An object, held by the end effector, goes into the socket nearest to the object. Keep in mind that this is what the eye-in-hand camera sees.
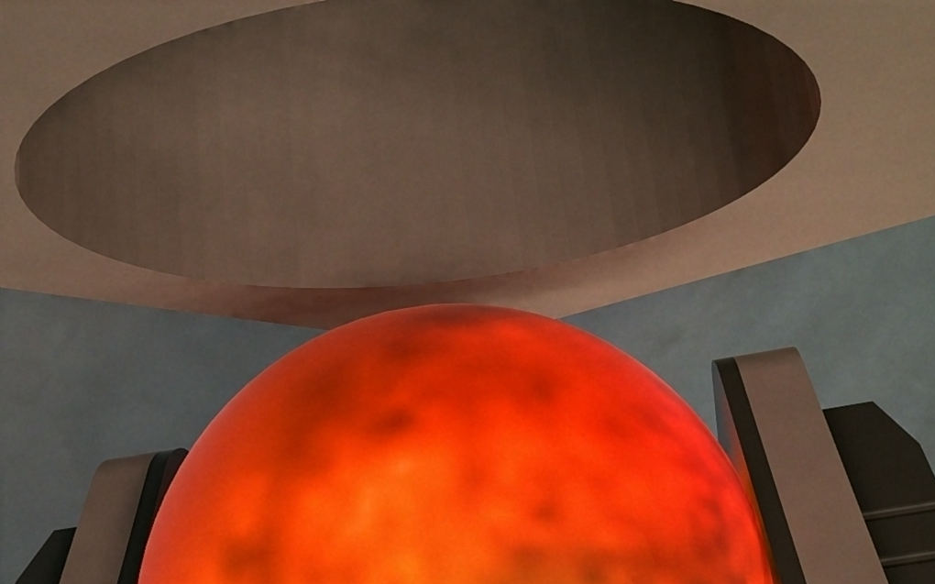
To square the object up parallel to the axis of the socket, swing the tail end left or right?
left

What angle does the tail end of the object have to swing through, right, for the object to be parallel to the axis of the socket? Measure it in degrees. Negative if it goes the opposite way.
-3

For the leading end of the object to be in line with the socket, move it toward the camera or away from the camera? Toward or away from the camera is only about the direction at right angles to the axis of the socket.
toward

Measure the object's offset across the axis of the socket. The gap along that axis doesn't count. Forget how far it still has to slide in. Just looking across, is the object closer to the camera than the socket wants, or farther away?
farther away

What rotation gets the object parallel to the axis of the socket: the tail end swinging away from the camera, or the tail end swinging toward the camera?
toward

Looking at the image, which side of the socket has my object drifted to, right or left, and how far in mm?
Left, 2.0 mm

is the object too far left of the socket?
yes
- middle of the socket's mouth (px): (426, 185)
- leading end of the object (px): (410, 307)
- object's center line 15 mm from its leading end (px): (439, 498)
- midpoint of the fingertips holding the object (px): (463, 506)
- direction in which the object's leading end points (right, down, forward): [-0.15, -0.99, 0.02]
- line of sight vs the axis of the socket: 70°
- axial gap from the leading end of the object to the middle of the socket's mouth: 4.9 mm
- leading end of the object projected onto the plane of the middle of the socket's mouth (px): (404, 247)
